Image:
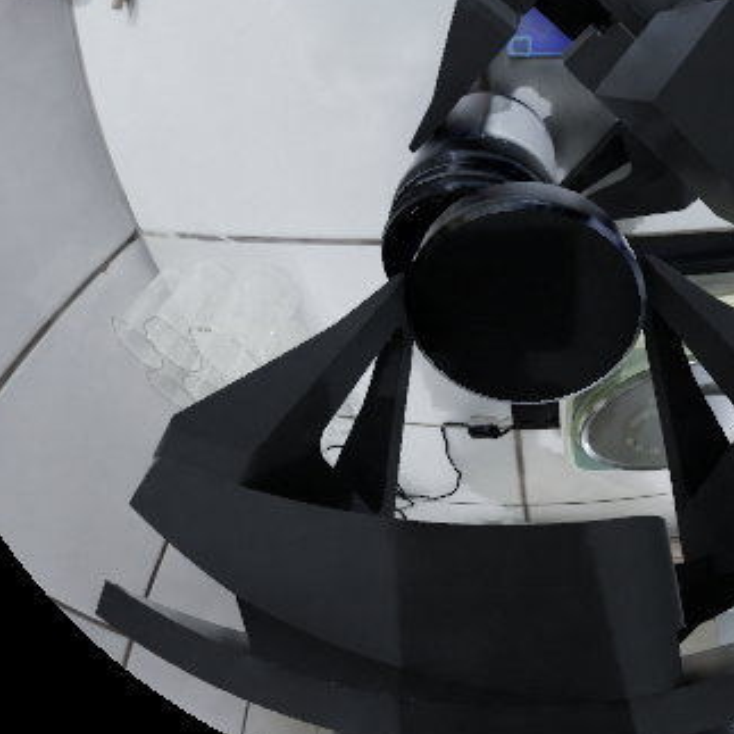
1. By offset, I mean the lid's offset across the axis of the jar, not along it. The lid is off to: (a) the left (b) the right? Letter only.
b
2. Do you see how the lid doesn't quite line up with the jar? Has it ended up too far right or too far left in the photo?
It's ended up too far right.
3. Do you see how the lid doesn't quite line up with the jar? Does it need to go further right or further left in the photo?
It needs to go further left.
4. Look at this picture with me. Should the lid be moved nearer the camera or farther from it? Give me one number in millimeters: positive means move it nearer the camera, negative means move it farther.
-4.7 mm
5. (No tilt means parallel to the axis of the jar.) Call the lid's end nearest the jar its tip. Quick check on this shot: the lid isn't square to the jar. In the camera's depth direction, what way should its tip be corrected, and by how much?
Toward the camera, 12°
